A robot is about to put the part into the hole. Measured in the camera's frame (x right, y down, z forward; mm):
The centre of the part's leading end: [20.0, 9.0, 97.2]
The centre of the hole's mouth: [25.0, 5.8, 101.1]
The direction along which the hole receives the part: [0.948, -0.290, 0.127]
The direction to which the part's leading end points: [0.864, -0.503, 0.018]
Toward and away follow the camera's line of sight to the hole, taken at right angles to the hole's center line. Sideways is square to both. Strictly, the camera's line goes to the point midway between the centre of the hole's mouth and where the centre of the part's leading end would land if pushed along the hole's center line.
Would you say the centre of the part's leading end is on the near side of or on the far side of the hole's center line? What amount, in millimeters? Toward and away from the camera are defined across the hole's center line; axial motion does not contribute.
near side, 2.9 mm
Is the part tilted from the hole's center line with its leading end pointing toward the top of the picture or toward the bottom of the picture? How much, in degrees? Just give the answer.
up, 12 degrees
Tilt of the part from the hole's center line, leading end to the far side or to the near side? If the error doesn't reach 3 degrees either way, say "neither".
near side
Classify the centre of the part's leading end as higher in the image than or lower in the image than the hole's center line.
lower
